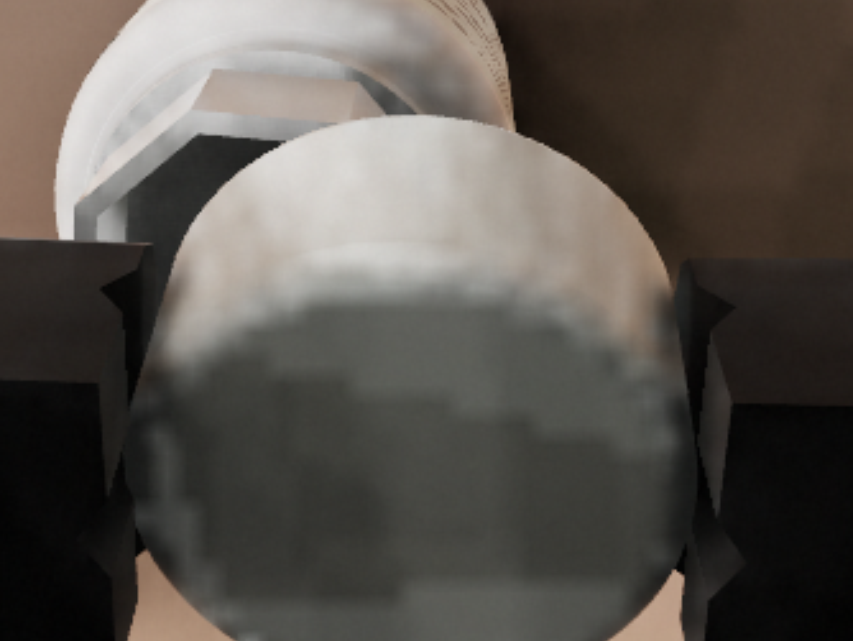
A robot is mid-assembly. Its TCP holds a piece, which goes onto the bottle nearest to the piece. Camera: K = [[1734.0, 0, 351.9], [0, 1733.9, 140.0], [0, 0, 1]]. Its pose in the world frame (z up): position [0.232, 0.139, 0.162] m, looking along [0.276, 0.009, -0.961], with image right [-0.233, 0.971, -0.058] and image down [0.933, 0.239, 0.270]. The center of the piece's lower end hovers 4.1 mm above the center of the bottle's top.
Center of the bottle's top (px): (256, 297)
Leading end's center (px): (418, 335)
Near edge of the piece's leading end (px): (466, 116)
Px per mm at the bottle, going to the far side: 15.4
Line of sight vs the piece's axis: 36 deg
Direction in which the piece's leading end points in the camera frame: [0.08, -0.50, 0.86]
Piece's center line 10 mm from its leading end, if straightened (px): (414, 407)
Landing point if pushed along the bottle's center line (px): (420, 309)
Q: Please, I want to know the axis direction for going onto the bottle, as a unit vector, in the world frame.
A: [0.00, 0.00, -1.00]
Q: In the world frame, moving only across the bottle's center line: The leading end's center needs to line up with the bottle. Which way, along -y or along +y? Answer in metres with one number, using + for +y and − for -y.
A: -0.0097
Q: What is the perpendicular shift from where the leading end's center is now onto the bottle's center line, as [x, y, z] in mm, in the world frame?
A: [1.7, -9.7, 0.0]
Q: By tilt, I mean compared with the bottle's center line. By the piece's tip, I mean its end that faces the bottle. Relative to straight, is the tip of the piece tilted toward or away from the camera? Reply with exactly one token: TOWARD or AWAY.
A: TOWARD
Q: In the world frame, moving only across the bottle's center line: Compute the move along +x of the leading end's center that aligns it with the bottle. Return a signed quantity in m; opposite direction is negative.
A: 0.0017
